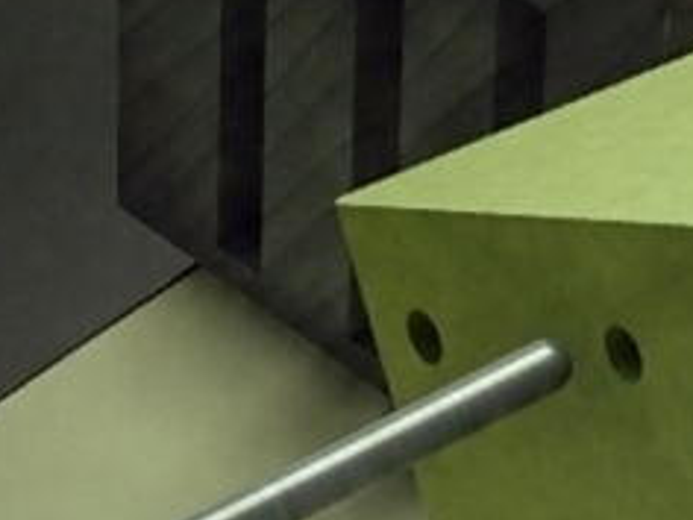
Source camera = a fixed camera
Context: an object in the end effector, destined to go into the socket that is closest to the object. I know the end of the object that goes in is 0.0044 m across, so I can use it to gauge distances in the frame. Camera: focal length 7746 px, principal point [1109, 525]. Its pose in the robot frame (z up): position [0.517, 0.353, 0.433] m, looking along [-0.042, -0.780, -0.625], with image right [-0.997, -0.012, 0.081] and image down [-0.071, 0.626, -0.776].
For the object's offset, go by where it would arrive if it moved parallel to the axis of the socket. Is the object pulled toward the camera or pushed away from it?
pushed
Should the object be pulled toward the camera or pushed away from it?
pulled
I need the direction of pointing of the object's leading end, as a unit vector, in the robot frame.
[-0.79, -0.59, 0.15]
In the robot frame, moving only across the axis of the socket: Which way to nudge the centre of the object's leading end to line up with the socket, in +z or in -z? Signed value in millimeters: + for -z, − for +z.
-1.3
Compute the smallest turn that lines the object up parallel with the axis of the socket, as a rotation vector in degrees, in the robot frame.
[6, -7, 4]
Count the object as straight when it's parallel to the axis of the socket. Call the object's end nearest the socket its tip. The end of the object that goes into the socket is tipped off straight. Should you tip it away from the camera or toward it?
away
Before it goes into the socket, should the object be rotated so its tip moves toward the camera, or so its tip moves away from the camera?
It should be rotated so its tip moves away from the camera.
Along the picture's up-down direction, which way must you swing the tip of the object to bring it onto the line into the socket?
Downward
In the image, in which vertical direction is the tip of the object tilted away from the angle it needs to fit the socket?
Up
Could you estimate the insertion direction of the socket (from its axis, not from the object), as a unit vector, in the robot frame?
[-0.76, -0.65, 0.00]
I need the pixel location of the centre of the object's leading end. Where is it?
[568, 355]
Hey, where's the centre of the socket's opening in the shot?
[623, 354]
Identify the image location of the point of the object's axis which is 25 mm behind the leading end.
[302, 490]
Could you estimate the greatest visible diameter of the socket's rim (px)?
63 px
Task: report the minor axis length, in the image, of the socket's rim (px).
31 px
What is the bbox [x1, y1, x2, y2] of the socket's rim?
[604, 324, 642, 383]
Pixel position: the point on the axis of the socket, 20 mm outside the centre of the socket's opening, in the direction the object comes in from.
[420, 441]
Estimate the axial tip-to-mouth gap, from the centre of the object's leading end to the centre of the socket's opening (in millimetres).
2.7 mm
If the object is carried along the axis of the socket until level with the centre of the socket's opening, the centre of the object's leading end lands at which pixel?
[595, 343]
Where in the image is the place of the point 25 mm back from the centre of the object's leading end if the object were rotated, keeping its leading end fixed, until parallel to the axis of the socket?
[313, 465]
